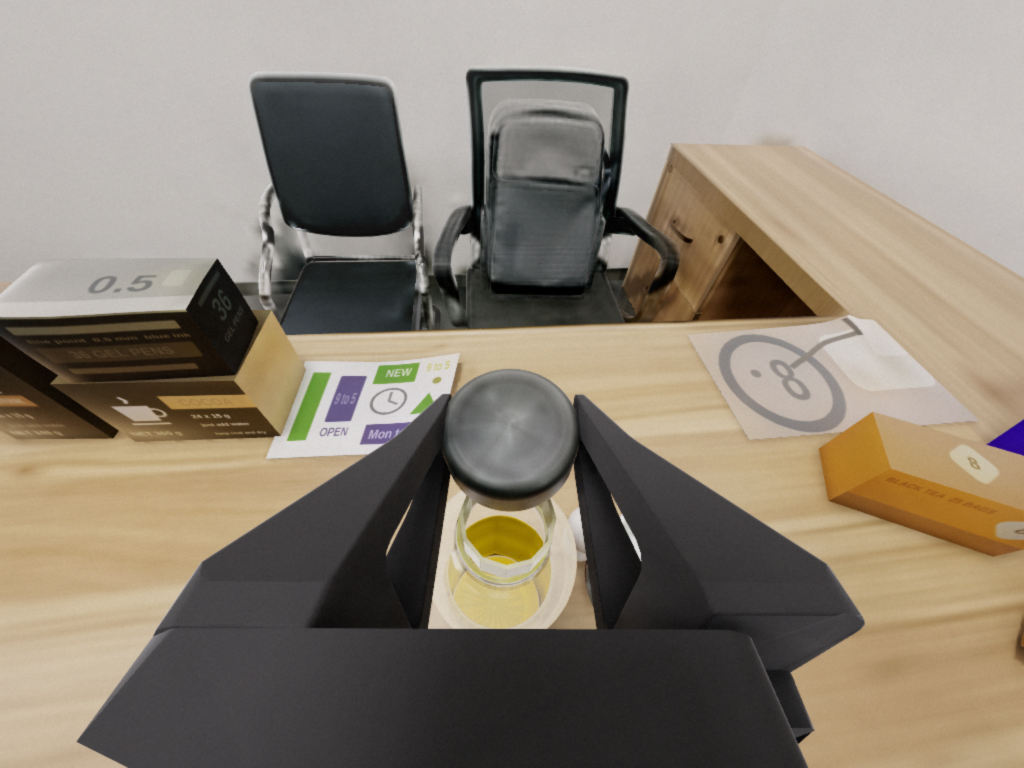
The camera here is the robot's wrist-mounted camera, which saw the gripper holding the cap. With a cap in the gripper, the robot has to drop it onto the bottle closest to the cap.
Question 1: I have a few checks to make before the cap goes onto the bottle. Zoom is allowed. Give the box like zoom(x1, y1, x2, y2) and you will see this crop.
zoom(380, 320, 650, 590)
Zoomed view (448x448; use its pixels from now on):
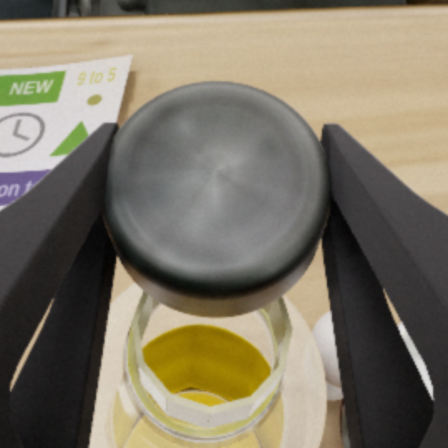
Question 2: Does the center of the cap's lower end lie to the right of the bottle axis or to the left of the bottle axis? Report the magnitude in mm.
2.0 mm left
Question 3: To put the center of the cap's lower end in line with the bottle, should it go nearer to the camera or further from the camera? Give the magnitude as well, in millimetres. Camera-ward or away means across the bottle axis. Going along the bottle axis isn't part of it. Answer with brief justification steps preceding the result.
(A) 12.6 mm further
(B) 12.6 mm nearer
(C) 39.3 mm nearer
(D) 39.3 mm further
Lower end at [216, 209], bottle at [212, 325]
Gap along the axis ≈ 29.3 mm
Pushed straight on, it lands at [209, 271]
Its miss has a component of 53.4 px further from the camera
Scale that way ≈ 4.25 px/mm
Offset = 53.4 / 4.25 = 12.6 mm
Answer: B
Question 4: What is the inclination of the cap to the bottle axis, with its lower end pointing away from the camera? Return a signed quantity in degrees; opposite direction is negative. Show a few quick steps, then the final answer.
Lower end at [216, 209]
10 mm back along its center line: [215, 189]
If it were straight, that would be at [219, 183]
The difference has a component of 6.3 px nearer to the camera
At about 4.65 px/mm, that's 6.3 / 4.65 = 1.4 mm
Its rear end leans asin(1.4 / 10) = 8° that way, so its lower end points further from the camera
Answer: 8
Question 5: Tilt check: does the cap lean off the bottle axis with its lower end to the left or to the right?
right
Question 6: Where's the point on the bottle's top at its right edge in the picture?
[292, 335]
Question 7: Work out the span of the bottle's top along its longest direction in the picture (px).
162
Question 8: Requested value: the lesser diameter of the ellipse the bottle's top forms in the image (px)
157
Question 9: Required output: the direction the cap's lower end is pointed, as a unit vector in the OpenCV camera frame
[0.01, 0.52, 0.85]
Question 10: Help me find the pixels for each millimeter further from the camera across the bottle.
4.5
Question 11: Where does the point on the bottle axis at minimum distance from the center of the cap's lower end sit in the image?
[219, 270]
